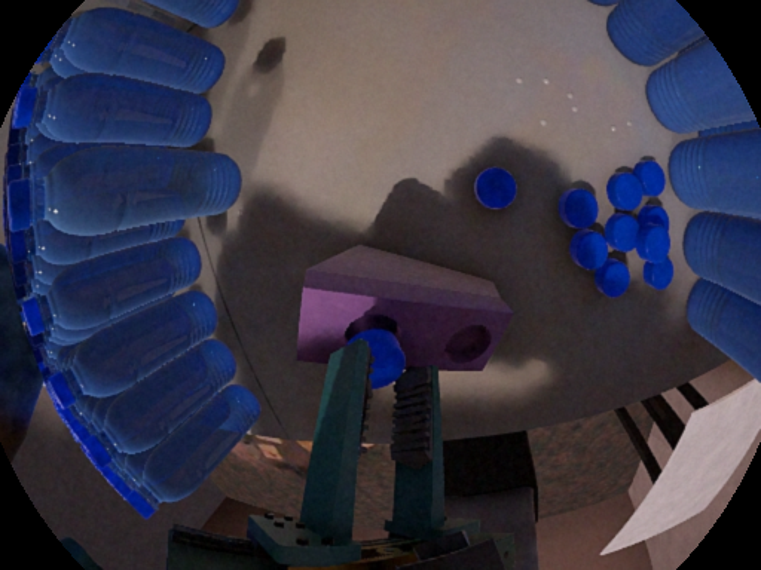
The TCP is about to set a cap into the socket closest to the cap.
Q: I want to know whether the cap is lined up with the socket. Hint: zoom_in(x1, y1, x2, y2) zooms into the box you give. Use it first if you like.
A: zoom_in(290, 270, 440, 420)
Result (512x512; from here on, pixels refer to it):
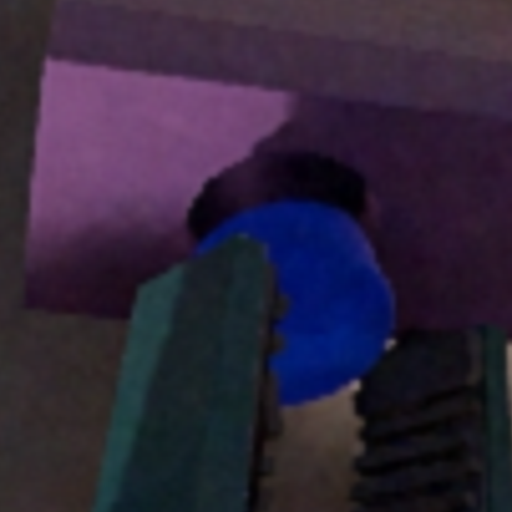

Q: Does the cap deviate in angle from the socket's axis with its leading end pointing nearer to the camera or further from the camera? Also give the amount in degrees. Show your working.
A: If it were straight, the cap would be seen about 43° from end-on
It's seen about 43° from end-on
Its tail end leans 43 - 43 = 0°
Answer: 0 degrees

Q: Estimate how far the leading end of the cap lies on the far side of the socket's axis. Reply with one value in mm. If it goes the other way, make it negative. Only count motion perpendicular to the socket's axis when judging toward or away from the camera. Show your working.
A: Leading end at [278, 280], socket at [281, 231]
Gap along the axis ≈ 6.2 mm
Pushed straight in, it lands at [273, 253]
Its miss has a component of 19.6 px further from the camera
Scale that way ≈ 4.93 px/mm
Offset = 19.6 / 4.93 = 4.0 mm
Answer: 4.0
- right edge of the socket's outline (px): [378, 213]
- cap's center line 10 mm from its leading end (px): [295, 324]
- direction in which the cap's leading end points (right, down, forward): [-0.27, -0.45, 0.85]
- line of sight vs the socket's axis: 40 degrees
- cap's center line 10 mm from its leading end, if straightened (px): [286, 327]
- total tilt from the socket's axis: 8 degrees
